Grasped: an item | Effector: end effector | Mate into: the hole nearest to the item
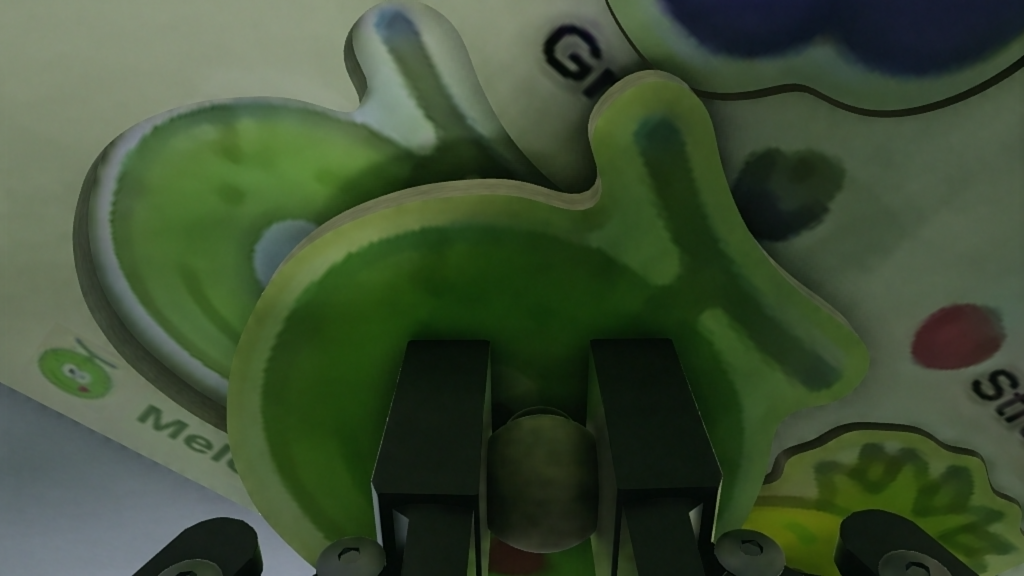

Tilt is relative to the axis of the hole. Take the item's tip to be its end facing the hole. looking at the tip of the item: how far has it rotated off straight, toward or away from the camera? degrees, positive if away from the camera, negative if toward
+12.8°
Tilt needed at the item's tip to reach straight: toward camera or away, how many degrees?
Toward, 12.8°
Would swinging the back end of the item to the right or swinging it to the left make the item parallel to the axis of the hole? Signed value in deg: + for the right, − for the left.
-1.5
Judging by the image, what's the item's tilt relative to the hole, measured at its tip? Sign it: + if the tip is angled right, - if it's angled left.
-1.5°
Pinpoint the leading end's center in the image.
(541, 383)
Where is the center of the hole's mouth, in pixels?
(349, 285)
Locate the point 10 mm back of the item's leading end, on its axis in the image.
(544, 446)
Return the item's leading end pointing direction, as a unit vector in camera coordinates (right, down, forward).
[0.00, -0.45, 0.89]
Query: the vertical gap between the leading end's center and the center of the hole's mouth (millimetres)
11.3
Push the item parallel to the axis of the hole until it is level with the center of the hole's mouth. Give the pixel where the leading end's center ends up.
(545, 308)
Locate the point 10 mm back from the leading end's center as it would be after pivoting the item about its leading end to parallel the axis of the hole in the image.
(536, 463)
